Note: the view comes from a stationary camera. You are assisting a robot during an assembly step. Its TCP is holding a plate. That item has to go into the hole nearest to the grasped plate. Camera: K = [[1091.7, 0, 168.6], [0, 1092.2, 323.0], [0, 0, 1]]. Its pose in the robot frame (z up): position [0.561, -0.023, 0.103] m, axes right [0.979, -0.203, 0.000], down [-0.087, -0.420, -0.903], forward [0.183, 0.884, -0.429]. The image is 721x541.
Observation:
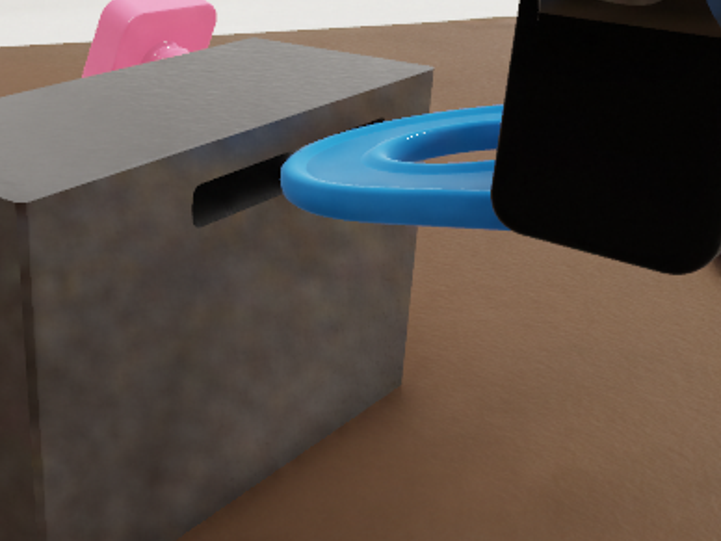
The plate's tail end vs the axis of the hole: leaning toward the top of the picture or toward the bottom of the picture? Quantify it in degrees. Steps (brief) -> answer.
Leading end at [313, 154]
20 mm back along its center line: [438, 155]
If it were straight, that would be at [436, 183]
The difference has a component of 27.9 px toward the top of the picture
At about 7.63 px/mm, that's 27.9 / 7.63 = 3.7 mm
Its tail end leans asin(3.7 / 20) = 11° that way, so its leading end points toward the bottom of the picture
=> Up, 11 degrees
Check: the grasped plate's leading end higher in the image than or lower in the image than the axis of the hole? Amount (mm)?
Higher, 2.4 mm
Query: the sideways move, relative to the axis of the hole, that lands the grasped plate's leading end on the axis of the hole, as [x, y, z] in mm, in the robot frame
[2.5, 1.9, -3.7]
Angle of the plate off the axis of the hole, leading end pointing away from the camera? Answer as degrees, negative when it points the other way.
3
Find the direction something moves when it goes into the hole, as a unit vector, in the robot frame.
[-0.59, 0.80, 0.00]
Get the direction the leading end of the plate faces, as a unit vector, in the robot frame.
[-0.60, 0.78, -0.19]
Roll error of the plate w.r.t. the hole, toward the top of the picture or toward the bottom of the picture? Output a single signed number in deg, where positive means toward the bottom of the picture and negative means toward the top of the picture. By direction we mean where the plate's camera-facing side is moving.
1
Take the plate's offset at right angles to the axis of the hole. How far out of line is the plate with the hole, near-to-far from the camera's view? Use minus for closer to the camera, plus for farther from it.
-4.2 mm
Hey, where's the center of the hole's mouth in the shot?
[298, 168]
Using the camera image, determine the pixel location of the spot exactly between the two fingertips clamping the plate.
[686, 199]
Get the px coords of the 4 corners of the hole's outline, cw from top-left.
[191, 187], [387, 115], [384, 153], [191, 231]
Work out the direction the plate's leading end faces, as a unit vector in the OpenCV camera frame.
[-0.74, -0.11, 0.66]
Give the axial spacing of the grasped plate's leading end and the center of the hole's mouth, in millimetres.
4.8 mm
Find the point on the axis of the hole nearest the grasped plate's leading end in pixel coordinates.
[324, 174]
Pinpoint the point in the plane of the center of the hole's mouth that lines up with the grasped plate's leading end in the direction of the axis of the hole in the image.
[287, 148]
